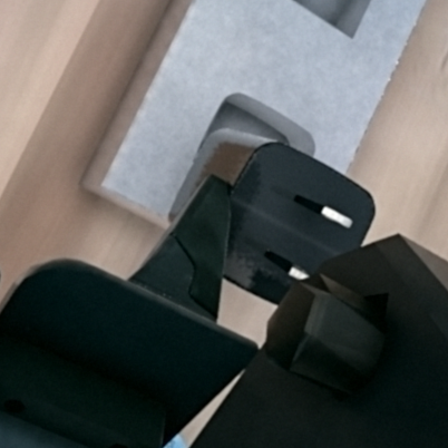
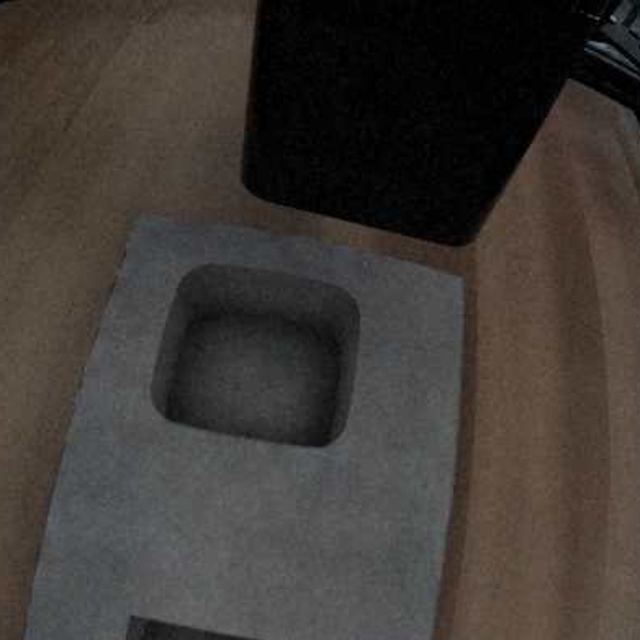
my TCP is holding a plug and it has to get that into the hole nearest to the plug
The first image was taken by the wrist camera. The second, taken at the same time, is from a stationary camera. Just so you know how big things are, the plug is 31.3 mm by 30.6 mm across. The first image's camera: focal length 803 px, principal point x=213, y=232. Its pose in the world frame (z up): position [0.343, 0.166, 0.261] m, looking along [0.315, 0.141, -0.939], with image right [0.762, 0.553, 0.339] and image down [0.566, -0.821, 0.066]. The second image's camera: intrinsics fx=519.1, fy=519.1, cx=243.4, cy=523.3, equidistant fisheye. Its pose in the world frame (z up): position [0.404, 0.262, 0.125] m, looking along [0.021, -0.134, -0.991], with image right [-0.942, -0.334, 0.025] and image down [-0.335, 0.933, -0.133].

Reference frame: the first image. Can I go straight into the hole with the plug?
No. Swing the plug's rear end 7 degrees up in the image and 5 degrees away from the camera, pivoting on its leading end. Shift the plug 10.8 mm up in the image and 16.1 mm away from the camera. Then slide it straight in.

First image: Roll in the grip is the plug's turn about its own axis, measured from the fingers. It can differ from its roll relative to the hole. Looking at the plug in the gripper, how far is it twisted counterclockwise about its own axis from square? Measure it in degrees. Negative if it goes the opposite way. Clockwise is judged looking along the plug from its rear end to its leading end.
1

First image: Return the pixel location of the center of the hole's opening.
x=253, y=162

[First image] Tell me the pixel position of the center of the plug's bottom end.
x=240, y=202

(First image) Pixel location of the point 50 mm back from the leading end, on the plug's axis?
x=314, y=243

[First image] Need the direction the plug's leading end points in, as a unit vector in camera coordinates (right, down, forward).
[-0.25, -0.19, 0.95]

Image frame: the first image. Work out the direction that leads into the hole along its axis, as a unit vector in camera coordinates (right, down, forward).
[-0.34, -0.07, 0.94]

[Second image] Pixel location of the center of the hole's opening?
x=259, y=347

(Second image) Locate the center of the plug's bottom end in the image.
x=363, y=162

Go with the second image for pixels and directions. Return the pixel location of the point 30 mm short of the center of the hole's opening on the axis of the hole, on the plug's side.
x=272, y=236

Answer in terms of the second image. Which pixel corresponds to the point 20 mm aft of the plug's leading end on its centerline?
x=402, y=36

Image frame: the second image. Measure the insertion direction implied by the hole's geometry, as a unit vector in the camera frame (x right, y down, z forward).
[-0.02, 0.13, 0.99]

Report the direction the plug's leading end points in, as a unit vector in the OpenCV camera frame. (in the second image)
[-0.08, 0.28, 0.96]

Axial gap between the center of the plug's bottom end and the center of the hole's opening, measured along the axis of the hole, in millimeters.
30.4 mm

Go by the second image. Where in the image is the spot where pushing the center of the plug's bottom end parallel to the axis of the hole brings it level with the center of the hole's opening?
x=327, y=280

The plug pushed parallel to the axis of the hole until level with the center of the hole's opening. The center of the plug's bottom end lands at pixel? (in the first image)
x=200, y=198
